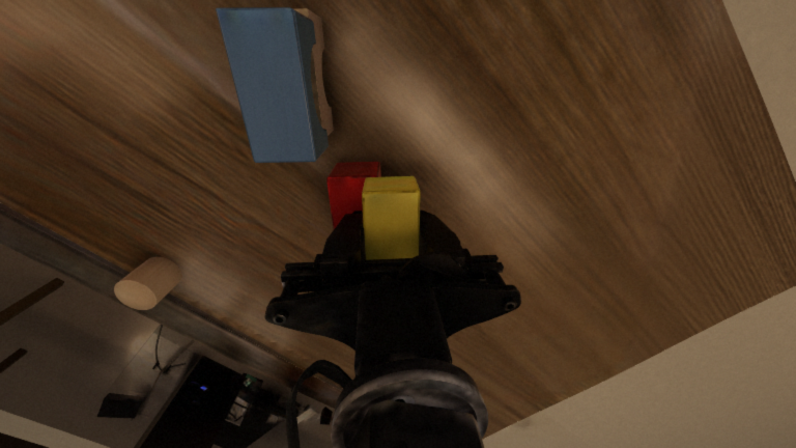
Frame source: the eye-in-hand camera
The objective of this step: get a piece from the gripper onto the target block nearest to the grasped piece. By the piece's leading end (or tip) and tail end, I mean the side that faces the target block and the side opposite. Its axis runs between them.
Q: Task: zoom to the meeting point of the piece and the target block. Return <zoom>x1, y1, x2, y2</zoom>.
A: <zoom>300, 120, 490, 310</zoom>
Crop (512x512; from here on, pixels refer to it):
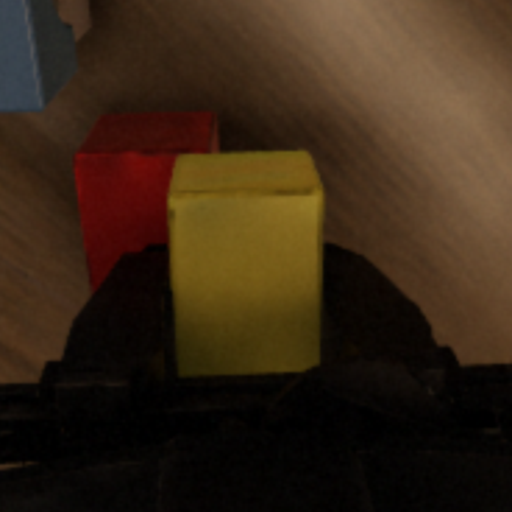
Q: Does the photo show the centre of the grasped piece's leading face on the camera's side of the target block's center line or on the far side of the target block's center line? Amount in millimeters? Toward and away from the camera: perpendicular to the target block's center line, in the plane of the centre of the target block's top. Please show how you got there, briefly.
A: Leading end at [243, 280], target block at [151, 275]
Gap along the axis ≈ 4.9 mm
Pushed straight on, it lands at [244, 270]
Its miss has a component of 19.4 px towards the camera
Scale that way ≈ 3.75 px/mm
Offset = 19.4 / 3.75 = 5.2 mm
=> camera's side, 5.2 mm
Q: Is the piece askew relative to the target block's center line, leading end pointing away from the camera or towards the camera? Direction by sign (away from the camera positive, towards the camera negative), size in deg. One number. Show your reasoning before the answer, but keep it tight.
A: Leading end at [243, 280]
20 mm back along its center line: [247, 318]
If it were straight, that would be at [241, 325]
The difference has a component of 7.7 px towards the camera
At about 4.16 px/mm, that's 7.7 / 4.16 = 1.9 mm
Its tail end leans asin(1.9 / 20) = 5° that way, so its leading end points away from the camera
=> +5
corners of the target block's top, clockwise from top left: [68, 151], [210, 148], [222, 381], [101, 383]
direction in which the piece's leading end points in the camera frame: [-0.07, -0.39, 0.92]
